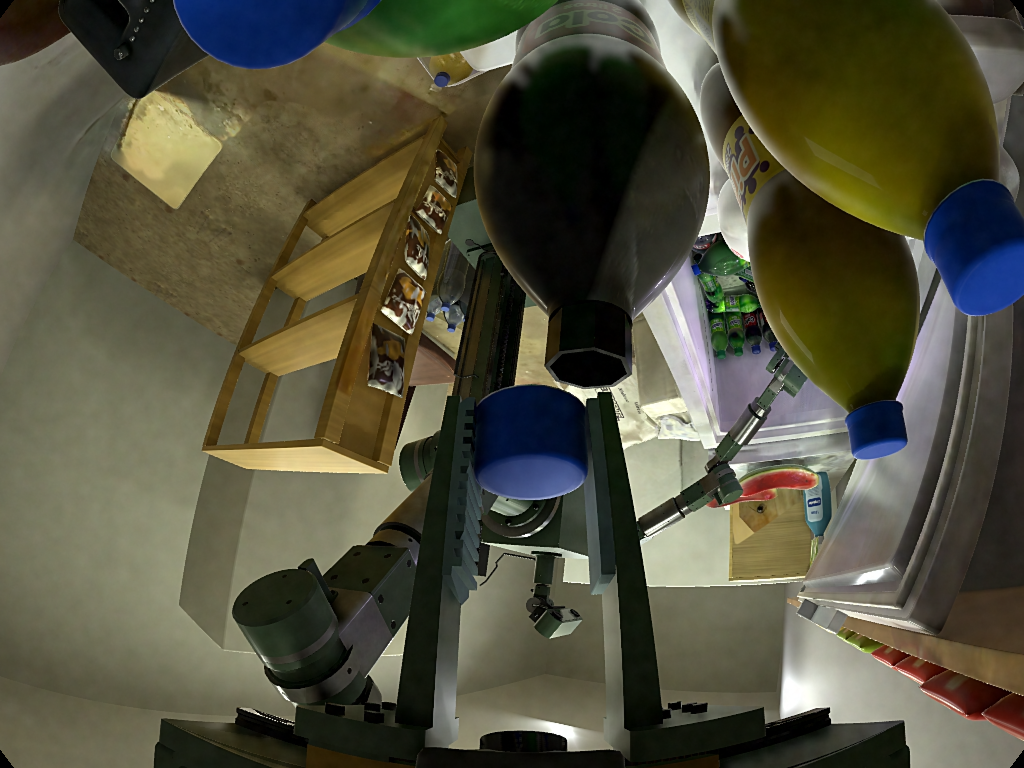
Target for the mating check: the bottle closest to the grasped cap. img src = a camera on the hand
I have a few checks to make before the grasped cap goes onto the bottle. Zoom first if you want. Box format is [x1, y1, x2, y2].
[380, 270, 670, 560]
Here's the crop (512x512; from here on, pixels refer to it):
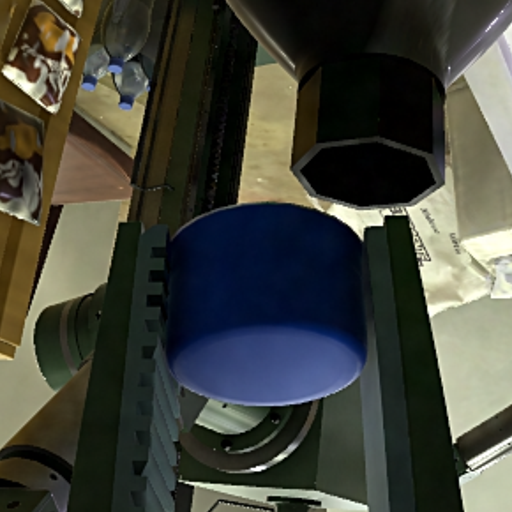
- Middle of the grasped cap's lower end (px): x=265, y=263
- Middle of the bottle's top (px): x=368, y=177
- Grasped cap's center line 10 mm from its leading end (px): x=265, y=319
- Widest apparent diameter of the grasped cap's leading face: 201 px
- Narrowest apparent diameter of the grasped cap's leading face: 111 px
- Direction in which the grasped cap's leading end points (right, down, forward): [0.01, -0.79, 0.62]
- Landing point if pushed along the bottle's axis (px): x=274, y=176

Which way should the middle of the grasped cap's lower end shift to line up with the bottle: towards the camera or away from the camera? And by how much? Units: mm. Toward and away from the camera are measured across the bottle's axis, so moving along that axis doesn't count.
2 mm towards

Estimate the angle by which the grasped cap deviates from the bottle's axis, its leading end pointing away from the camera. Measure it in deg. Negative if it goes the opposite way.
12

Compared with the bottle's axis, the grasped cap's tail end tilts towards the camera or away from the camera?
Towards

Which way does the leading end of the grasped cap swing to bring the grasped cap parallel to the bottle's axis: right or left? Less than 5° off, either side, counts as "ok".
Right

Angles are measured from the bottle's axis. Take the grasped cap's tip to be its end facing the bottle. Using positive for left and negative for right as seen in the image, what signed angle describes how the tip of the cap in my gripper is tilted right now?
7°
